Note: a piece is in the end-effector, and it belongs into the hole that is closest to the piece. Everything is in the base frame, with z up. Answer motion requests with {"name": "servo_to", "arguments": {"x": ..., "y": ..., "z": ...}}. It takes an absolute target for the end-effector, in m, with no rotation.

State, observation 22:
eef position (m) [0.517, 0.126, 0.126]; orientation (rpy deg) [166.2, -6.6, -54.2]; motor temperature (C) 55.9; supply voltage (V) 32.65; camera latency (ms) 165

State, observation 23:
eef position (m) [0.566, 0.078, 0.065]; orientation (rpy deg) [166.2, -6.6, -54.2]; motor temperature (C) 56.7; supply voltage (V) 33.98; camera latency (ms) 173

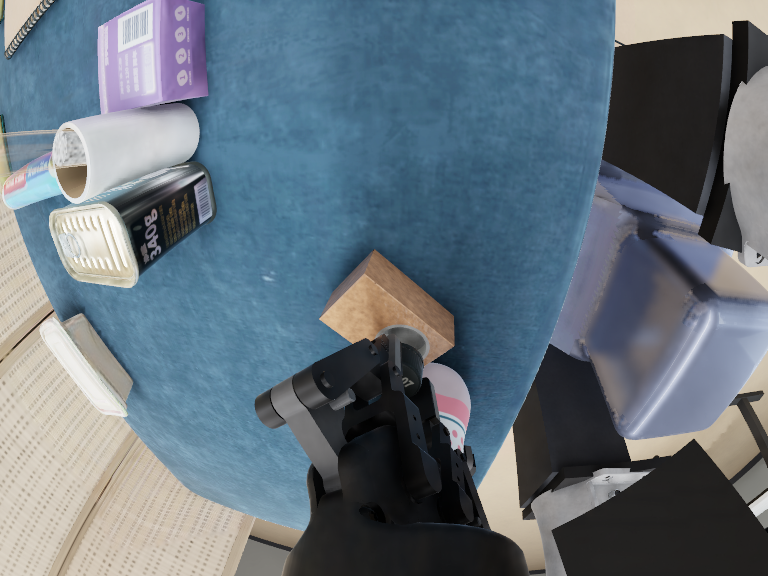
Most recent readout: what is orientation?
[166.2, -6.6, -54.2]
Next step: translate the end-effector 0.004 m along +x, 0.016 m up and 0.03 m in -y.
{"name": "servo_to", "arguments": {"x": 0.570, "y": 0.048, "z": 0.081}}
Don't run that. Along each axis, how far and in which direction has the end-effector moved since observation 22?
[0.049, -0.048, -0.061]
